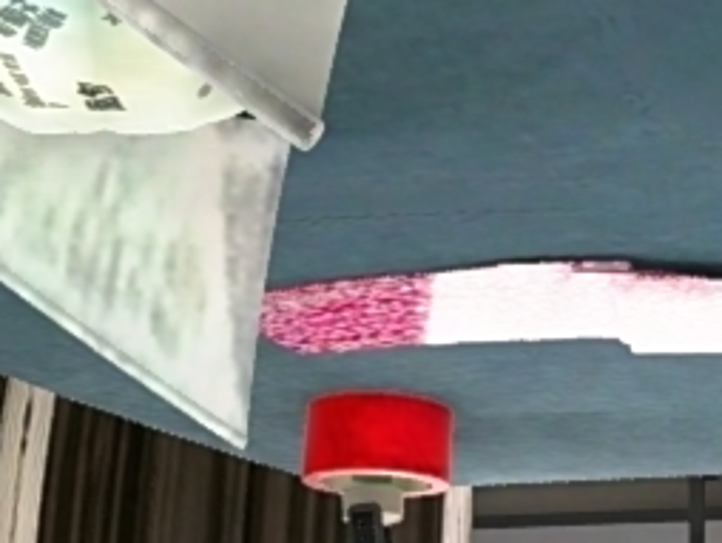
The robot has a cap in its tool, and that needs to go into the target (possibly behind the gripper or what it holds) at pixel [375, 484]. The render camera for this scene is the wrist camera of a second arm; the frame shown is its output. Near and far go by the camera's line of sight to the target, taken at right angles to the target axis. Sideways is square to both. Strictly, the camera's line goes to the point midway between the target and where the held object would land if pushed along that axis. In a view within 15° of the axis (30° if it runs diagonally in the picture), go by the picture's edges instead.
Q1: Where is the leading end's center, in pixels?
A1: (372, 492)
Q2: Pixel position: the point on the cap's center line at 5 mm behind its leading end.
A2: (372, 499)
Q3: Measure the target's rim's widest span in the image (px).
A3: 112 px
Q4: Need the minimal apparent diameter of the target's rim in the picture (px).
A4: 19 px
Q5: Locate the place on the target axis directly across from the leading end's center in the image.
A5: (375, 491)
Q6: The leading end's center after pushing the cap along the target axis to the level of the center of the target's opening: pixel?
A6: (372, 484)
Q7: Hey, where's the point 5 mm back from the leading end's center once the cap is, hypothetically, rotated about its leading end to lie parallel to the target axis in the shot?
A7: (371, 500)
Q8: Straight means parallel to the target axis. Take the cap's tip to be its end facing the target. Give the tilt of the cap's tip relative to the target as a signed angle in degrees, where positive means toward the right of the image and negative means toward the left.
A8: -5°
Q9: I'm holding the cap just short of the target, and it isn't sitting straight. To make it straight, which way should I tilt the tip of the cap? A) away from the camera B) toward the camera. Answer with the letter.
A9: B
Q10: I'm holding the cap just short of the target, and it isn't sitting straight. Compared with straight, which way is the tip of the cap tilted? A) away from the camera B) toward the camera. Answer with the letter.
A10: A
